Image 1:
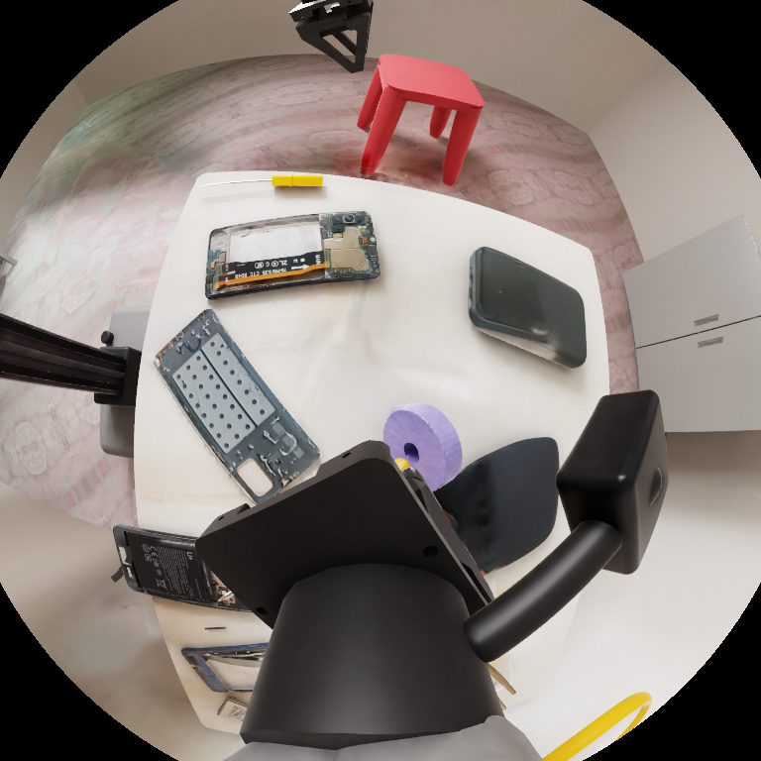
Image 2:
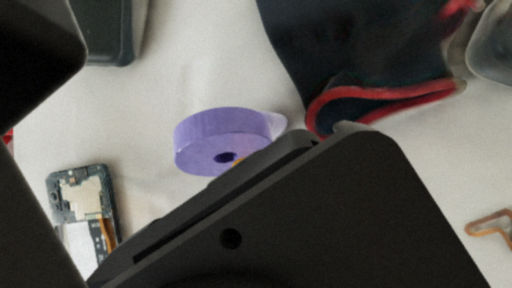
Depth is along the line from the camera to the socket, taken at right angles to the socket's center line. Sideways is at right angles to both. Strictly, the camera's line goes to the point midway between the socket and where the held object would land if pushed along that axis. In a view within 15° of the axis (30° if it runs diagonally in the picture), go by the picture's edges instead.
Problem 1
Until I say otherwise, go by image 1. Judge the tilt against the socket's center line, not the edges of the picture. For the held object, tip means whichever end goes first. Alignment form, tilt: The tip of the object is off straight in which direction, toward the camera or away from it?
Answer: The tip is off straight by 10° toward the camera.

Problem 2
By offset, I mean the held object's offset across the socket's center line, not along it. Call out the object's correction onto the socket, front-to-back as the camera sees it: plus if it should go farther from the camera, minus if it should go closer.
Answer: -6.0 mm

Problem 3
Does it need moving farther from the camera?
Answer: No.

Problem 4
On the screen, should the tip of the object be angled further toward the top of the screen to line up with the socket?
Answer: No

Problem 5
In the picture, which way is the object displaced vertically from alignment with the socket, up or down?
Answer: Down
